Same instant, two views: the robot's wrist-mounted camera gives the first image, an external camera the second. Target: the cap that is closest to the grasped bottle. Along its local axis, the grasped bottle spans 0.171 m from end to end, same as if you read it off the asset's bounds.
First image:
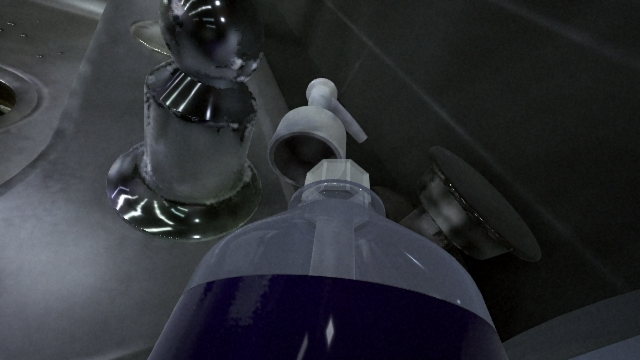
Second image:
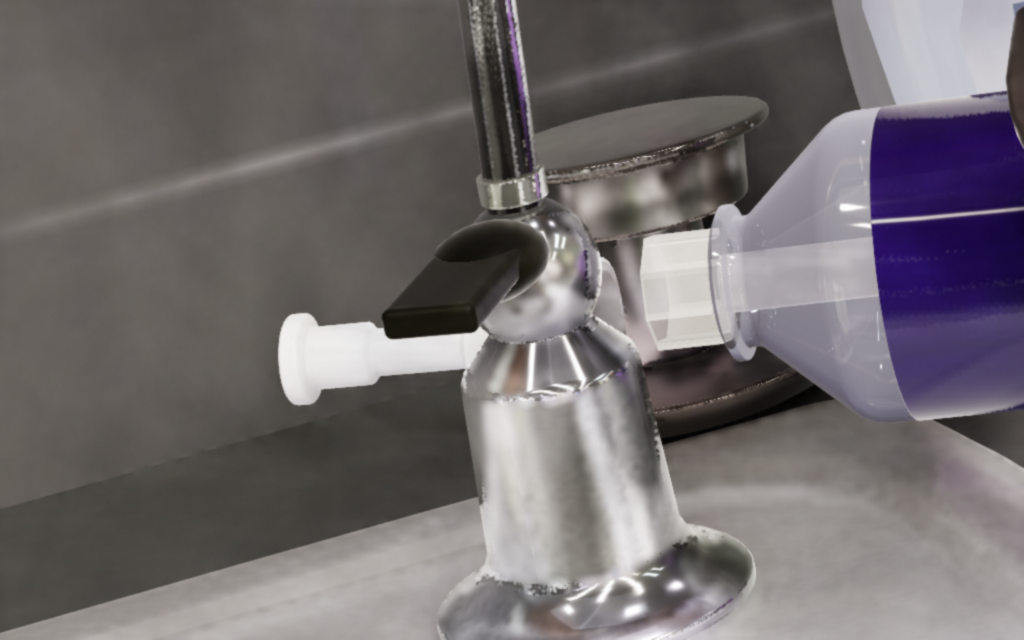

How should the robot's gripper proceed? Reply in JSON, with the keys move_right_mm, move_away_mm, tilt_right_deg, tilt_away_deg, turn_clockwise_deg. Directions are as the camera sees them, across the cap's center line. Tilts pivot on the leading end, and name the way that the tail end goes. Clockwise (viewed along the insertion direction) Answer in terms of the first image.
{"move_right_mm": -10.5, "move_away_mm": -0.6, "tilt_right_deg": -1, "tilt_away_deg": 3, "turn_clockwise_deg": 0}
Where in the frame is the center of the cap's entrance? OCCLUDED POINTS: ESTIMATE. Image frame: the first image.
x=305, y=162
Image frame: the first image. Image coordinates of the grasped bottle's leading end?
x=337, y=182
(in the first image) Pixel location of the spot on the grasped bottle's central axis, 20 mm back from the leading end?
x=333, y=243
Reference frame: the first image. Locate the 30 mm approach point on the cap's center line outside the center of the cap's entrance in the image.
x=282, y=253
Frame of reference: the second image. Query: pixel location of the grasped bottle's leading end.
x=656, y=292
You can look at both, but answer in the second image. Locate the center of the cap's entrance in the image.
x=608, y=335
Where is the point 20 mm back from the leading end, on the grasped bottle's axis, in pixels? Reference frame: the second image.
x=783, y=278
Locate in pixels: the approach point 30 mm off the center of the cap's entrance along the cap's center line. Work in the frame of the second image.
x=803, y=323
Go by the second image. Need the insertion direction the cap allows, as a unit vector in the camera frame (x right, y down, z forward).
[-0.96, 0.06, 0.27]
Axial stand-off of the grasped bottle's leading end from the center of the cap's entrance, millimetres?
5.9 mm
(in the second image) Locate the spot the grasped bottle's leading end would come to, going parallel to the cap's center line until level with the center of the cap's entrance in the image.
x=619, y=295
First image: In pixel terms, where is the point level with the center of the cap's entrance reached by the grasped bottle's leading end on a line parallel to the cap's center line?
x=338, y=169
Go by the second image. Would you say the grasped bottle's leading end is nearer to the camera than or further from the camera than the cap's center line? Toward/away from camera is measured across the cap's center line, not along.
Further
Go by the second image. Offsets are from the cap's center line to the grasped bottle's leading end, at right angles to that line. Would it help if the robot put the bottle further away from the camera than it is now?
No
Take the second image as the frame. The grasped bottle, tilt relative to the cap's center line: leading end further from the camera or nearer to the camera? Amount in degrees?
1° further
